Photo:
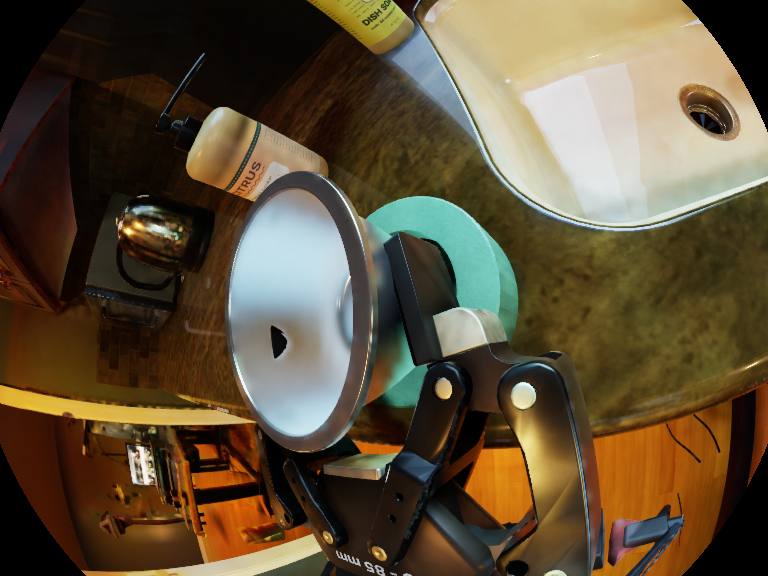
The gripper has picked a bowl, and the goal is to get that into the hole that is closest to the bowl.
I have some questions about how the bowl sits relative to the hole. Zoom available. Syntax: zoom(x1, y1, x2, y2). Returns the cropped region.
zoom(150, 90, 510, 450)
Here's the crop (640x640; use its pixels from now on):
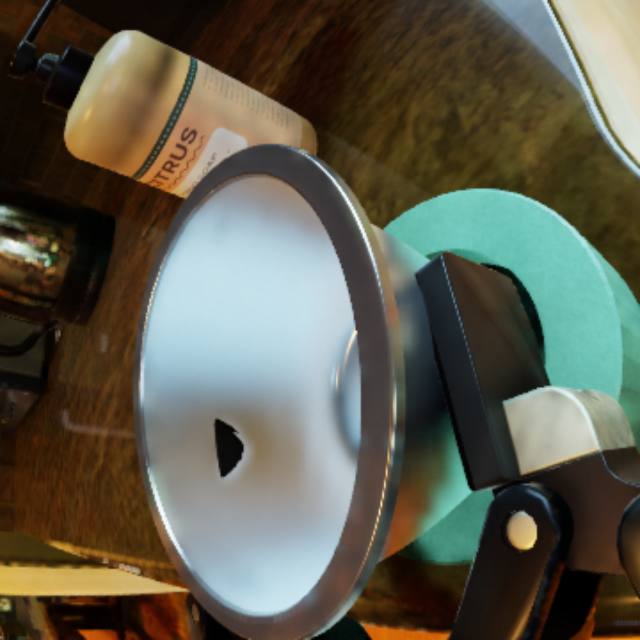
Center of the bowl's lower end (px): x=415, y=392
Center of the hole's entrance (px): x=431, y=368
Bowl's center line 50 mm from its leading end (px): x=244, y=394
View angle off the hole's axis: 39.5 degrees
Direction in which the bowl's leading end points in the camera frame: [0.64, 0.05, 0.77]
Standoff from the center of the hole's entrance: 5.9 mm
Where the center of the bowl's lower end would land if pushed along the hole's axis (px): x=429, y=395

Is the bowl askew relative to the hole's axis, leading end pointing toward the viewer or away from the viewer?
Away

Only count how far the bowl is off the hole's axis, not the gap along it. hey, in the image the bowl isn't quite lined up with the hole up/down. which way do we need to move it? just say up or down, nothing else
up

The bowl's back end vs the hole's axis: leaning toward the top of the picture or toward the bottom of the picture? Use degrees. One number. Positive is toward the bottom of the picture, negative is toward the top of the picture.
+7.8
